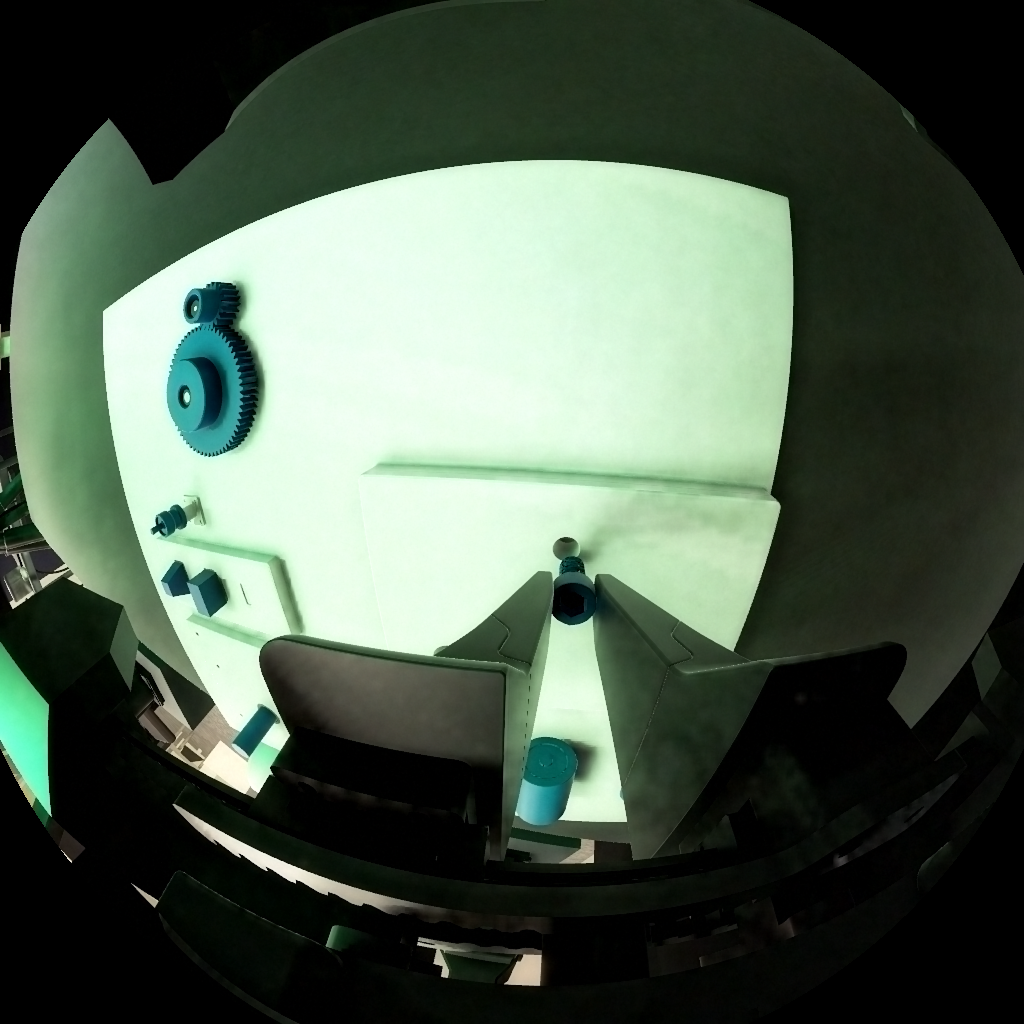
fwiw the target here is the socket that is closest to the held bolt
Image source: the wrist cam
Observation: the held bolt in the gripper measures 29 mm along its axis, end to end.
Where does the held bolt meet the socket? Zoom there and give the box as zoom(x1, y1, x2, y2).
zoom(520, 520, 640, 640)
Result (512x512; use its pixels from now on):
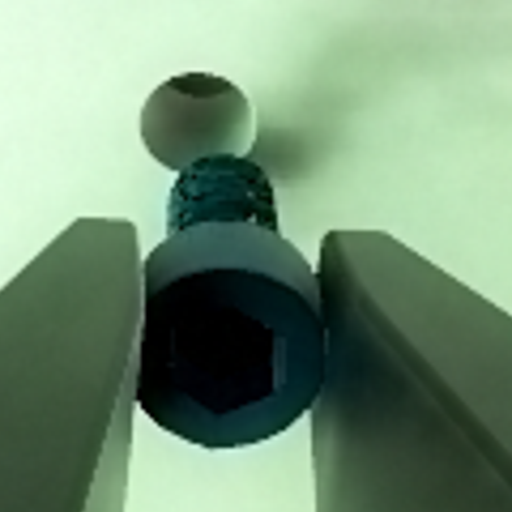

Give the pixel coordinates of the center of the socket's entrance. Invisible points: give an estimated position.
(197, 125)

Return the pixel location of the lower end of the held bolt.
(221, 200)

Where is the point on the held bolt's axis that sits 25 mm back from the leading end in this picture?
(221, 343)

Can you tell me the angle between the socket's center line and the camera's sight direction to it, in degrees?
28°

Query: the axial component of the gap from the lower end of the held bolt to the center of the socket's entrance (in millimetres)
4 mm

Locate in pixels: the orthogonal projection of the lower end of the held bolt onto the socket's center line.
(196, 150)

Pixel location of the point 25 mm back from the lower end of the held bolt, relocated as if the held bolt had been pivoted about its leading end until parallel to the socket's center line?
(215, 393)

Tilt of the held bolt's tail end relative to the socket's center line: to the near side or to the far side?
near side

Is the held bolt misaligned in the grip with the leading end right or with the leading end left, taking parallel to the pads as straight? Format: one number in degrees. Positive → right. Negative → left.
4

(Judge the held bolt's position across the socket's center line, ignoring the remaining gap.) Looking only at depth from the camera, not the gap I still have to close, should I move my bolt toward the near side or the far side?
Toward the near side.

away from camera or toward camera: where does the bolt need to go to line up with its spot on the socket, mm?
toward camera, 4 mm

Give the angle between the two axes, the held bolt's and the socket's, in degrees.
9°
